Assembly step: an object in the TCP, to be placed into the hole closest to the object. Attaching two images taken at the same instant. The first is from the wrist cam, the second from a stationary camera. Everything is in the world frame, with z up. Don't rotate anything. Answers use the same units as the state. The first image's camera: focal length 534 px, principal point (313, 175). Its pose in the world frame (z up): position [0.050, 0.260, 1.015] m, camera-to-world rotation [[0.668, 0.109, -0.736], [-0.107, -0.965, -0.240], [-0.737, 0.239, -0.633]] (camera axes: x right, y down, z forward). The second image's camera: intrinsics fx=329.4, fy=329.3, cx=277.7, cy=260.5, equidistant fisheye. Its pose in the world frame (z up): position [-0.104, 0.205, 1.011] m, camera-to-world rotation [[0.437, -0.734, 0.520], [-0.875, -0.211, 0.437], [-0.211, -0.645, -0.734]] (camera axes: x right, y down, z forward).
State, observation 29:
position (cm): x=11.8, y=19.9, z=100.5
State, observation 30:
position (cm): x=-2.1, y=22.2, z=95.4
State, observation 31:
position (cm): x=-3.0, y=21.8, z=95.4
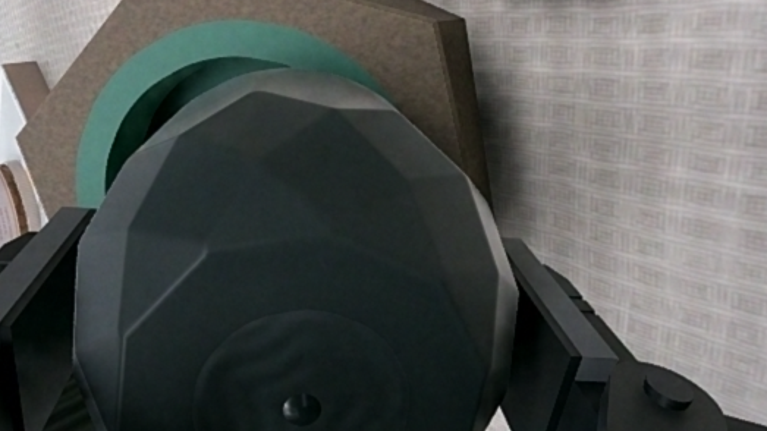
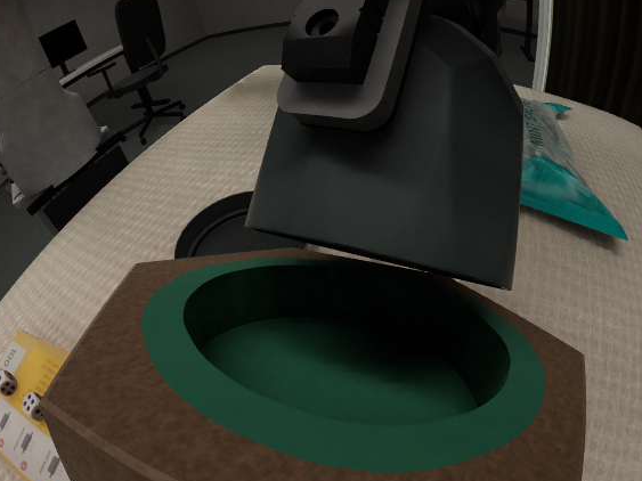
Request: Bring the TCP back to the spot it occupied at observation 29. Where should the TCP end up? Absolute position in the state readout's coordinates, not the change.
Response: x=11.8, y=19.9, z=100.5
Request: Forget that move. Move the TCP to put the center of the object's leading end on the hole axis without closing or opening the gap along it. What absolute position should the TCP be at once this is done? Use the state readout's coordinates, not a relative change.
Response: x=-4.2, y=21.9, z=96.3
